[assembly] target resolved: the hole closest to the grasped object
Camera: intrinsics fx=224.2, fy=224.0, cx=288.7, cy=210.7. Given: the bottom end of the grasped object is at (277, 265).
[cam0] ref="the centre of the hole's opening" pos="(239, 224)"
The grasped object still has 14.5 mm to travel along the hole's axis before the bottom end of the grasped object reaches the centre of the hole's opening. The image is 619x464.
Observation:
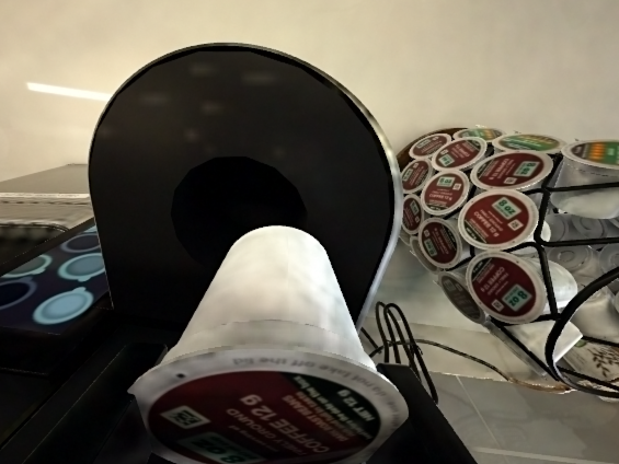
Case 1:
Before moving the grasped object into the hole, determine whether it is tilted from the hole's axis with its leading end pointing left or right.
left
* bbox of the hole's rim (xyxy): [171, 156, 307, 279]
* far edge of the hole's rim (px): (226, 276)
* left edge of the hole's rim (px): (170, 204)
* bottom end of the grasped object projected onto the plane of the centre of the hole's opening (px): (280, 243)
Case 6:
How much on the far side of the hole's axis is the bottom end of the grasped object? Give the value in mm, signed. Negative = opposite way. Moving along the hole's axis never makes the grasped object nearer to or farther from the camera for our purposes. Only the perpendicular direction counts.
3.1
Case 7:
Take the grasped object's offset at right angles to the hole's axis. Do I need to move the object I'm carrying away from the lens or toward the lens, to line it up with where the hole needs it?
I need to move it toward the lens.
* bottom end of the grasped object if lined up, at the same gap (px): (229, 244)
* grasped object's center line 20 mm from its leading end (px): (274, 313)
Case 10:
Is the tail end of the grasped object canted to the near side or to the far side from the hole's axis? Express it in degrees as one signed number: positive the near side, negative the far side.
-3
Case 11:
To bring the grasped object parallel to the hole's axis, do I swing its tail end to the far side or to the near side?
near side
